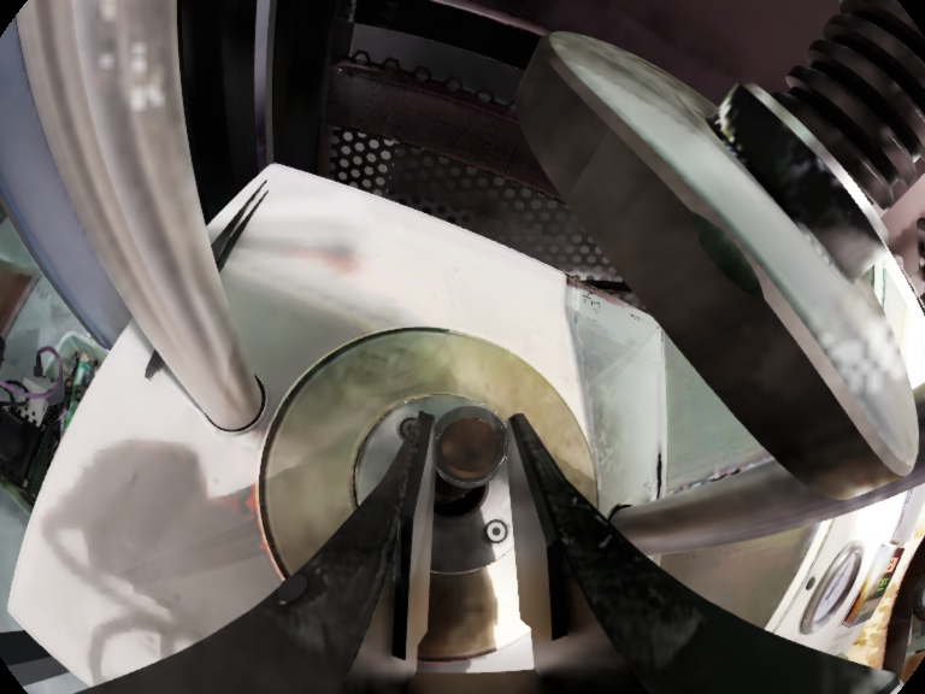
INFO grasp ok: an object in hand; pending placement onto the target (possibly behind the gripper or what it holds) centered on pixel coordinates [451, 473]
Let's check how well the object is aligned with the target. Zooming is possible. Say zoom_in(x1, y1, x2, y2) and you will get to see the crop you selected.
zoom_in(390, 390, 550, 550)
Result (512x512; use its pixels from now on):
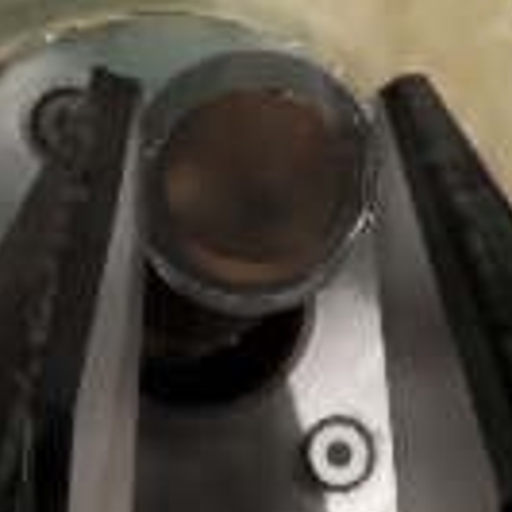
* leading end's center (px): [249, 202]
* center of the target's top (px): [196, 266]
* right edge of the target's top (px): [277, 271]
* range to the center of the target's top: 13.6 cm
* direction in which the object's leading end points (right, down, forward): [-0.01, 0.45, 0.89]
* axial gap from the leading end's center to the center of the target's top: 5.4 mm
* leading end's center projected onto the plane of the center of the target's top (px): [234, 214]

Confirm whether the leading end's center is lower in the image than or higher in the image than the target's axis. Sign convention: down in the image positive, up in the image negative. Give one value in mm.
-6.3

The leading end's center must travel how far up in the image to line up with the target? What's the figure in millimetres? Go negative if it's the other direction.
-6.3

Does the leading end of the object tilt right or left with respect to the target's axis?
right

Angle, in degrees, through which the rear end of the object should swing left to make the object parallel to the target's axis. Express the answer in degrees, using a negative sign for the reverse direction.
-16

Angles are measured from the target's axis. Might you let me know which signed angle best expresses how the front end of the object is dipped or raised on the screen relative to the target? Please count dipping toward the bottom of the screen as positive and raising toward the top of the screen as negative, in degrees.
-4°

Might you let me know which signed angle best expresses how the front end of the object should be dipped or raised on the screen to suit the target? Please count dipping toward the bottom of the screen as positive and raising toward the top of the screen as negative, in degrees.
+4°

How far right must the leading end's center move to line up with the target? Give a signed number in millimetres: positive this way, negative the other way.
-4.3

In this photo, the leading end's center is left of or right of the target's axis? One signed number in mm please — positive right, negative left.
4.3
